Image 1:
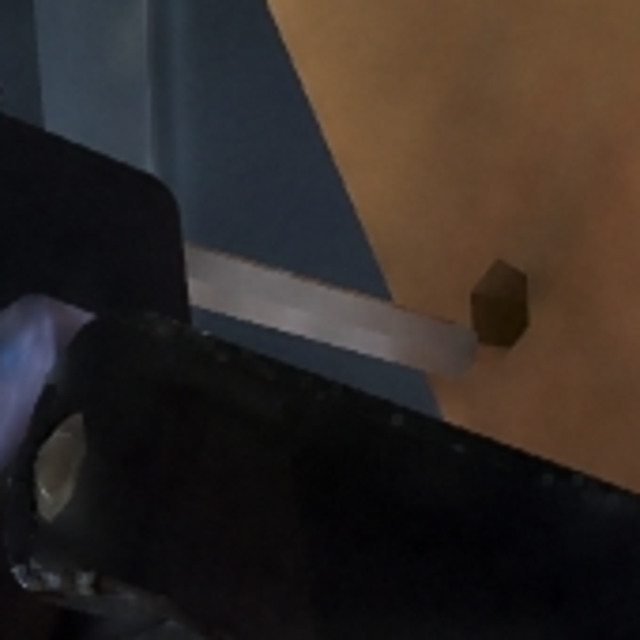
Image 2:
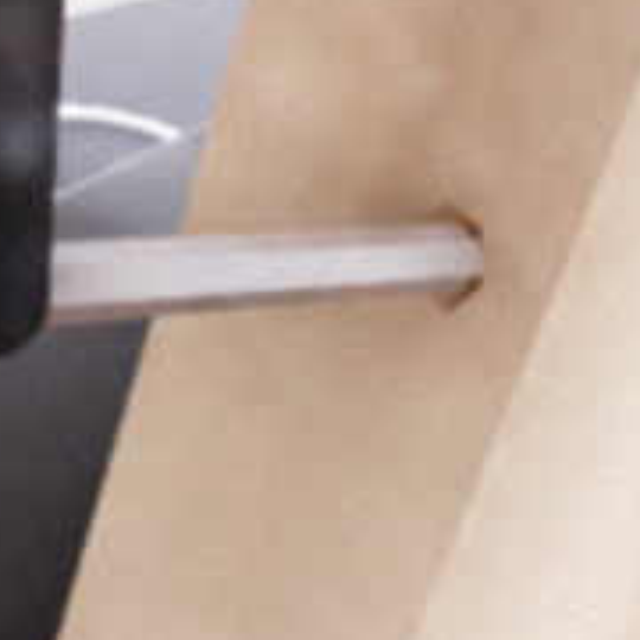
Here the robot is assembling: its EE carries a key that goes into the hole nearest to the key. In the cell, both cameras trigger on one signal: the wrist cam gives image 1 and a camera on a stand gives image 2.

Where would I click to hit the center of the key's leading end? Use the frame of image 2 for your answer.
(459, 257)

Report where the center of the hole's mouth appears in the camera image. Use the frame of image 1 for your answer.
(499, 308)

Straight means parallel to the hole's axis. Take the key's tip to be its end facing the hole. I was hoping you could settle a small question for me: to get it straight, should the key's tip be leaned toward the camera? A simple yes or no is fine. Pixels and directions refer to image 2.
No

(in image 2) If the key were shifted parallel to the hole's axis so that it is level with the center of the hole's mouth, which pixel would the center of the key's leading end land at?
(485, 256)

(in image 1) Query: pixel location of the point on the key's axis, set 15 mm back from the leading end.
(300, 304)

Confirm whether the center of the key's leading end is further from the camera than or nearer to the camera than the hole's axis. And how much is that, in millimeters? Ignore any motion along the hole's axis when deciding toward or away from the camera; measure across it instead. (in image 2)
3.7 mm nearer

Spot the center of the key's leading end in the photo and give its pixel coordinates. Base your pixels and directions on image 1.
(460, 351)

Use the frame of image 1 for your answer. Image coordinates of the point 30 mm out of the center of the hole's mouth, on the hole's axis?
(158, 248)

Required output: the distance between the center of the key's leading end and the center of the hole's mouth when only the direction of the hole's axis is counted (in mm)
2.4

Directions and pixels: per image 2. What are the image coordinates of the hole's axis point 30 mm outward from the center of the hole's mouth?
(51, 280)

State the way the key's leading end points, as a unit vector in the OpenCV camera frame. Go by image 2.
[0.75, -0.05, 0.66]

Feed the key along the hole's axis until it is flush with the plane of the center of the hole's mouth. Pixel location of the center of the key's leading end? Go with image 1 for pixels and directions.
(485, 356)

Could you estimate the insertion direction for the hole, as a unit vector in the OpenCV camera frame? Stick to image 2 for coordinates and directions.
[0.68, -0.04, 0.73]

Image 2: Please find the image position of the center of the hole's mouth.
(446, 257)

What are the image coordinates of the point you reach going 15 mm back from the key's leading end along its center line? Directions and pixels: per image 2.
(263, 270)
